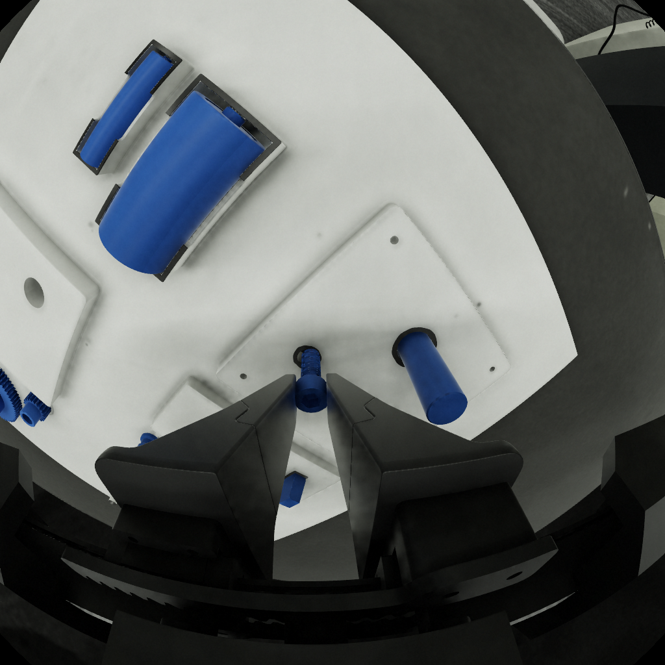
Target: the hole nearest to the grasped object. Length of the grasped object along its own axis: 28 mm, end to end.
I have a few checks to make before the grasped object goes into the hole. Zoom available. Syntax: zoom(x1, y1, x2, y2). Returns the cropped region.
zoom(260, 320, 360, 420)
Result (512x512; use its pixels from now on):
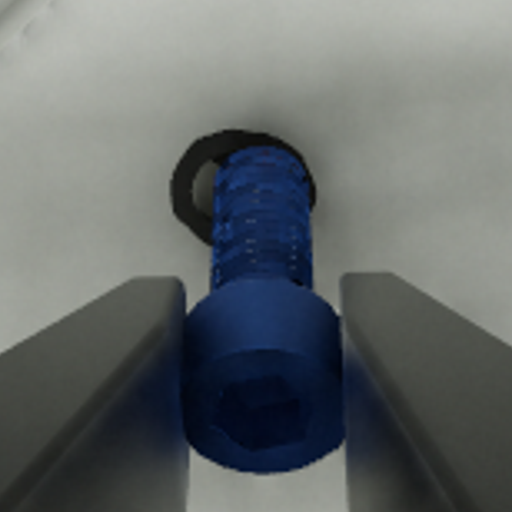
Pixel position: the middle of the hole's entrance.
(242, 192)
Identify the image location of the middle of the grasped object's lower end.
(261, 185)
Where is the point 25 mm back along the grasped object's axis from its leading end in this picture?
(263, 385)
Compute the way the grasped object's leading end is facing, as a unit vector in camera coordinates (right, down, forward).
[-0.06, -0.52, 0.85]
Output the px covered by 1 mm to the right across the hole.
11.5
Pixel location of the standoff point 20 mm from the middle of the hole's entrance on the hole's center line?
(243, 339)
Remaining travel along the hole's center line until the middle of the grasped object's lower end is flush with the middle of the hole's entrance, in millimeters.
2.0 mm
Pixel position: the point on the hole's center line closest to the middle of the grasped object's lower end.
(242, 205)
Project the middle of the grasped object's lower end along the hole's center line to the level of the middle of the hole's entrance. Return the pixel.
(260, 172)
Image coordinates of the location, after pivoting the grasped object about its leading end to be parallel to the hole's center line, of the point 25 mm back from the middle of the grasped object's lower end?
(264, 379)
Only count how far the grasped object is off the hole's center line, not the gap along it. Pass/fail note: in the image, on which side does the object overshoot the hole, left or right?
Right
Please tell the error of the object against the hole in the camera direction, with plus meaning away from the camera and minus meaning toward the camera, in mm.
-2.1 mm
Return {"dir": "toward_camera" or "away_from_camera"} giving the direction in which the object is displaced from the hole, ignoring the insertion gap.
{"dir": "toward_camera"}
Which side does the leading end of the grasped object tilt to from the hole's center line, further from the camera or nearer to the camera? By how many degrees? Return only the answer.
nearer, 1°
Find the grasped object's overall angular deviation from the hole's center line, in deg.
1°
